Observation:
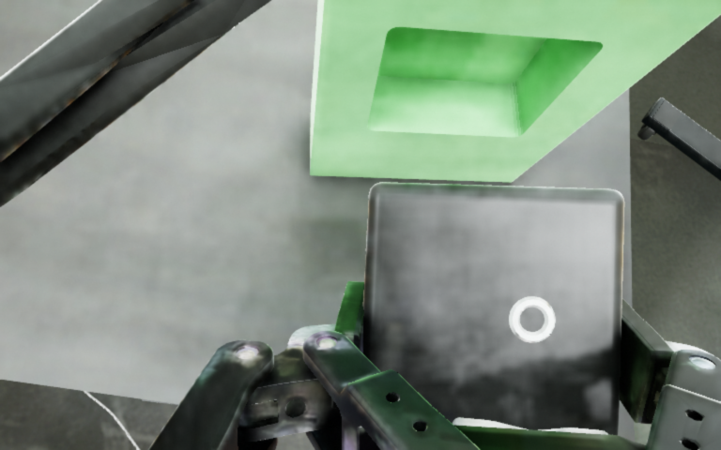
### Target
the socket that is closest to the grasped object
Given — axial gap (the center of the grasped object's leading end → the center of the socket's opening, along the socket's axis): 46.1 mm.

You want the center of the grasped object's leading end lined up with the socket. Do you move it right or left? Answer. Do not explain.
left

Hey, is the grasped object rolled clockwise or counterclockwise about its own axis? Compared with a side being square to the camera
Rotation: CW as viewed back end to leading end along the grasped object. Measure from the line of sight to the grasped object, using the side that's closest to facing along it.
clockwise

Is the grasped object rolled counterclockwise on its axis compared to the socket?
yes

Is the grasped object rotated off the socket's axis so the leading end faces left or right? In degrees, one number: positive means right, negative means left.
6.1

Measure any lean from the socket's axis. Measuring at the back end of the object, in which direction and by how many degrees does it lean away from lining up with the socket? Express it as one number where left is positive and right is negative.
+6.1°

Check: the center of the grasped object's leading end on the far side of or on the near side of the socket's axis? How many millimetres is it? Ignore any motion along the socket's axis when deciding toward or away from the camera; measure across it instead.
near side, 6 mm

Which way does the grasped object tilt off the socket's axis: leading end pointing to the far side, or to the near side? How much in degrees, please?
near side, 11.1°

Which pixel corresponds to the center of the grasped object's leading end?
[479, 197]

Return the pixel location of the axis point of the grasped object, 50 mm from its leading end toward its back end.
[475, 337]

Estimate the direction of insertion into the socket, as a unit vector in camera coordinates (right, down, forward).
[-0.01, -0.96, 0.26]

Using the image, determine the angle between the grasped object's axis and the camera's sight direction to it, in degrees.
83.4°

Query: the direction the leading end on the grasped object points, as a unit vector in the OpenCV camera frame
[0.04, -1.00, 0.05]

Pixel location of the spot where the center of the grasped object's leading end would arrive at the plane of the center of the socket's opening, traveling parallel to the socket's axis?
[470, 85]
